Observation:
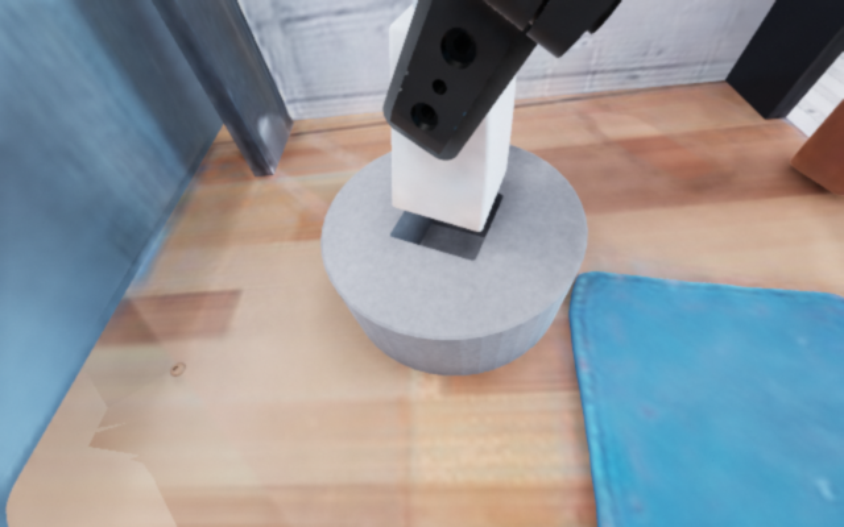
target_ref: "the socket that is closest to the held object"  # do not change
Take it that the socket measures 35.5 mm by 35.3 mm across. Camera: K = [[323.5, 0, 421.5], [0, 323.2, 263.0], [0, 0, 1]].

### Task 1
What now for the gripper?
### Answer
Tilt the held object's top 5° left and 3° to the far side, pivoting on its leading end. Shift the held object 2.0 mm left and 5.0 mm to the near side. Then push it straight in.

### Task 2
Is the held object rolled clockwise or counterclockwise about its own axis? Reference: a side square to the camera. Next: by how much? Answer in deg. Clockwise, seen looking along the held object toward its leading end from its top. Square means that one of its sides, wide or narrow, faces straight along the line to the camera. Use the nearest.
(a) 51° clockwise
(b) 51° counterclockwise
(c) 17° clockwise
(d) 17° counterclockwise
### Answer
c

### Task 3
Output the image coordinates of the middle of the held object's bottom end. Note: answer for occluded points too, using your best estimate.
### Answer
(451, 187)

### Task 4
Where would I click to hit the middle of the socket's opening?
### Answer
(447, 214)

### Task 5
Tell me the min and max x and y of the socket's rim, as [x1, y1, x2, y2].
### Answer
[388, 177, 504, 261]

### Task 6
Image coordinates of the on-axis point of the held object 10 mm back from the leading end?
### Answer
(452, 167)

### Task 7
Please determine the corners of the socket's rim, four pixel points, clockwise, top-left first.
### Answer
(425, 177), (504, 194), (475, 261), (388, 236)

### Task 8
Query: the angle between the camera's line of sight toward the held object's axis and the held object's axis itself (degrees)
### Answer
45

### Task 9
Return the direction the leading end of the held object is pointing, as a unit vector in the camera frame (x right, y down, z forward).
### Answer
[0.03, 0.53, 0.85]

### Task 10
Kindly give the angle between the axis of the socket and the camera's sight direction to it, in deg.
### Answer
43

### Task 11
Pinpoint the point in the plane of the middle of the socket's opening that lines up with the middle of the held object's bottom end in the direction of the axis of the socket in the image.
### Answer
(451, 205)
